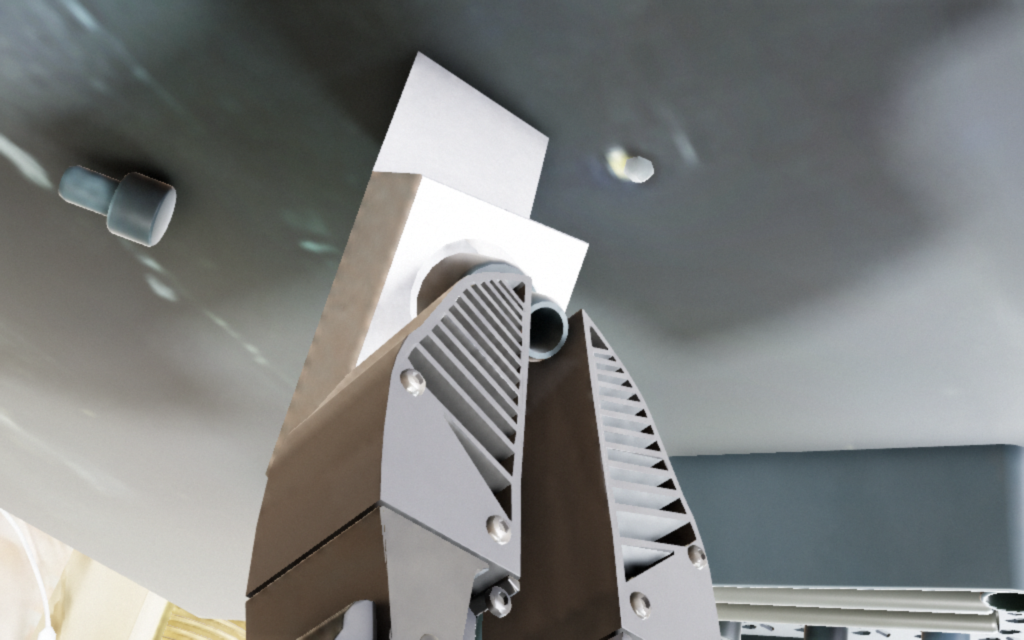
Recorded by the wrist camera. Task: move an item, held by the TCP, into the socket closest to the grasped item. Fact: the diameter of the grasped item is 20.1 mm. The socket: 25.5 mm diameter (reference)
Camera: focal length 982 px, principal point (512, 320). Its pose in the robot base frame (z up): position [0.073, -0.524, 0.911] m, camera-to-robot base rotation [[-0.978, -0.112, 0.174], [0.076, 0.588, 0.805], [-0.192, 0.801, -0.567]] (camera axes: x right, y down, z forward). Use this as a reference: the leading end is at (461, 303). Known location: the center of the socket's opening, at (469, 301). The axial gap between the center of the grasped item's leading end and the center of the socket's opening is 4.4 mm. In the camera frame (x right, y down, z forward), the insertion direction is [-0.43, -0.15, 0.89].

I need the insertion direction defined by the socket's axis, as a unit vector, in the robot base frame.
[0.60, 0.59, -0.54]

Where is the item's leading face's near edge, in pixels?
(417, 287)

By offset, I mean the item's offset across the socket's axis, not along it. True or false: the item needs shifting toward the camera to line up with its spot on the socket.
False

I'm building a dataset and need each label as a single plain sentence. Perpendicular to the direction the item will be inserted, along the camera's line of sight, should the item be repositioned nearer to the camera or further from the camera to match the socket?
It should be repositioned further from the camera.

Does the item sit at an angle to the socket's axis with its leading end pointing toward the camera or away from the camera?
Toward

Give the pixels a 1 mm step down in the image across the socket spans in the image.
4.9

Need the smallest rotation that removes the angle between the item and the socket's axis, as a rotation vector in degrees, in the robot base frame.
[0, 2, 3]

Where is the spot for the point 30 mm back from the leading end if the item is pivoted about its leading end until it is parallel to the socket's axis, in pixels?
(530, 327)

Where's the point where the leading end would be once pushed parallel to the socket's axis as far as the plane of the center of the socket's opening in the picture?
(453, 300)

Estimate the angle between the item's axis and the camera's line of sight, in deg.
28 degrees

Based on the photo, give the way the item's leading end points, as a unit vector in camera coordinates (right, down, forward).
[-0.49, -0.16, 0.85]

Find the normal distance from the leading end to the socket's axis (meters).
0.0037 m
